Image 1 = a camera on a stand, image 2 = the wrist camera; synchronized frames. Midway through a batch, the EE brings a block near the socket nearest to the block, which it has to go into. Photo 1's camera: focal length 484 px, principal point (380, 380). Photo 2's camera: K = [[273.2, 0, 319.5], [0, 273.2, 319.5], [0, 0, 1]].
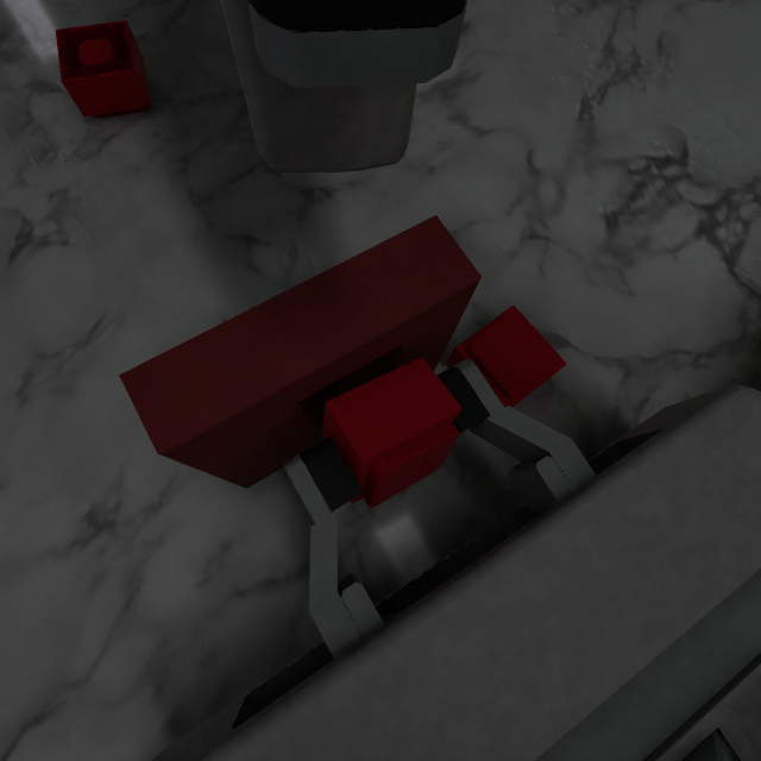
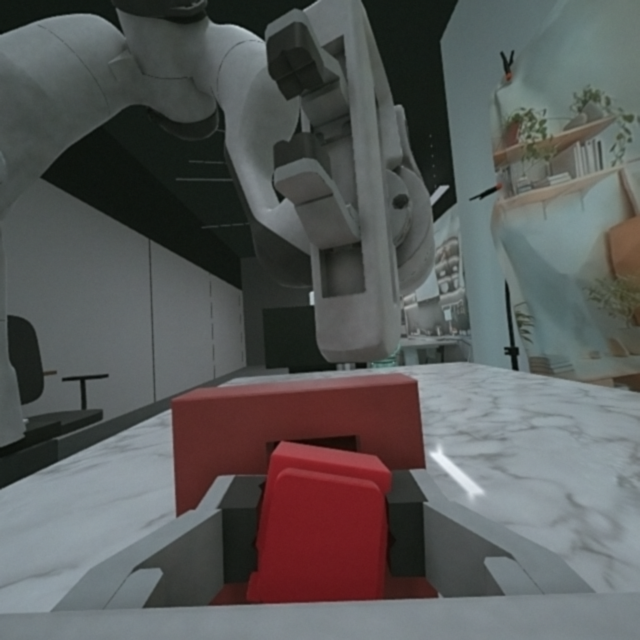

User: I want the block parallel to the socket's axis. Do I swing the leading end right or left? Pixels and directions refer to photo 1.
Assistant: Right
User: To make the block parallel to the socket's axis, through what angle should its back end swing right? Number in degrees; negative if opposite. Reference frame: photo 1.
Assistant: -3
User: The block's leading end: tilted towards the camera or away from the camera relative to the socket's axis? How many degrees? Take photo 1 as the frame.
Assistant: Away, 11 degrees
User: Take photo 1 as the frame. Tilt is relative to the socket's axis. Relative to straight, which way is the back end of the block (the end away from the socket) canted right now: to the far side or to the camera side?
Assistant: Camera side
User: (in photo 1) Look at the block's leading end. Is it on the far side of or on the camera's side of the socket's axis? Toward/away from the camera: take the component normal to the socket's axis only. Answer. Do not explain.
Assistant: Far side
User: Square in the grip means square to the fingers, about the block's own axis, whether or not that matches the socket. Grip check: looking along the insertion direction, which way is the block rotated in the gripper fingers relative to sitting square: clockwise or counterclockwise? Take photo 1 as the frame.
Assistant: Clockwise
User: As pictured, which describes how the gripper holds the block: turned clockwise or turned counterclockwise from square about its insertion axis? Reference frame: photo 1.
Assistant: It's held turned clockwise from square.
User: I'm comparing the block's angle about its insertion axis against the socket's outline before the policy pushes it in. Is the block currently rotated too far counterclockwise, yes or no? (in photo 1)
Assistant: No.
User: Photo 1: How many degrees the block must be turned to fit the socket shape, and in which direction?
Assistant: 13° counterclockwise
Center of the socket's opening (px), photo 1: (352, 389)
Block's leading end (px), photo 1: (369, 406)
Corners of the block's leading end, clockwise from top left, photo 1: (324, 401), (422, 356), (402, 411), (320, 453)
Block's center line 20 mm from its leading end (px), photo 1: (406, 460)
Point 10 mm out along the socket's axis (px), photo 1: (369, 417)
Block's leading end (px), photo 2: (321, 502)
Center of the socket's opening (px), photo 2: (316, 487)
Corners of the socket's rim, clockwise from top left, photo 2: (265, 442), (359, 434), (368, 533), (271, 541)
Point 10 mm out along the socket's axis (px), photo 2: (316, 505)
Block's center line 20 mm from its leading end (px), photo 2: (322, 535)
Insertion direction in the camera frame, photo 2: [0.00, 0.06, 1.00]
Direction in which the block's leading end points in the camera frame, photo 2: [-0.01, 0.25, 0.97]
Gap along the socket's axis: 7.0 mm
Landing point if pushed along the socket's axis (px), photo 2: (321, 490)
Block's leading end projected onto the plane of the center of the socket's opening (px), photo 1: (357, 387)
